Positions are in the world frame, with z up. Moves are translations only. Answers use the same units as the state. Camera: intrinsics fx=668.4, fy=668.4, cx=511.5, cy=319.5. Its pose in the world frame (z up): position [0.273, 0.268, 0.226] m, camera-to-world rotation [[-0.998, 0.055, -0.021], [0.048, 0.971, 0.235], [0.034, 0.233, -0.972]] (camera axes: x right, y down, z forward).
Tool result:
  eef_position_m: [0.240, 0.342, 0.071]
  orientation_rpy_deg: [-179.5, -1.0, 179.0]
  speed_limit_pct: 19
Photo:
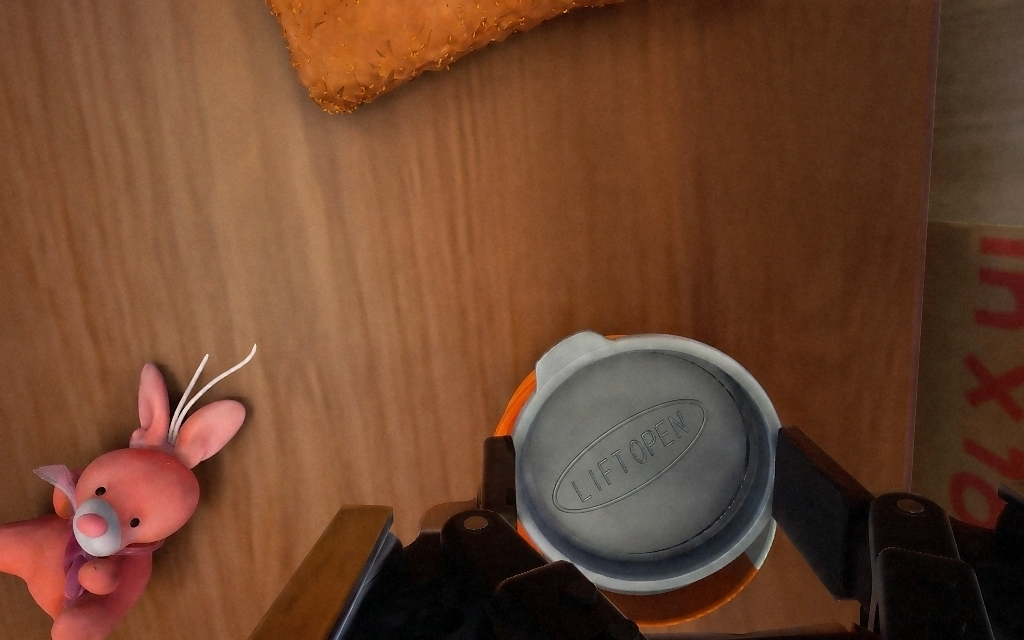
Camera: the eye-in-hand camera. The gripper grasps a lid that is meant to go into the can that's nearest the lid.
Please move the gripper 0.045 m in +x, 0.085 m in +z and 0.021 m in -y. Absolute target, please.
[0.285, 0.321, 0.156]
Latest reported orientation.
[-179.5, -1.0, 179.0]
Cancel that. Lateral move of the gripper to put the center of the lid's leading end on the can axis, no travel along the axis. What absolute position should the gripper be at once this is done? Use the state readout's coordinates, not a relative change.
[0.235, 0.362, 0.071]
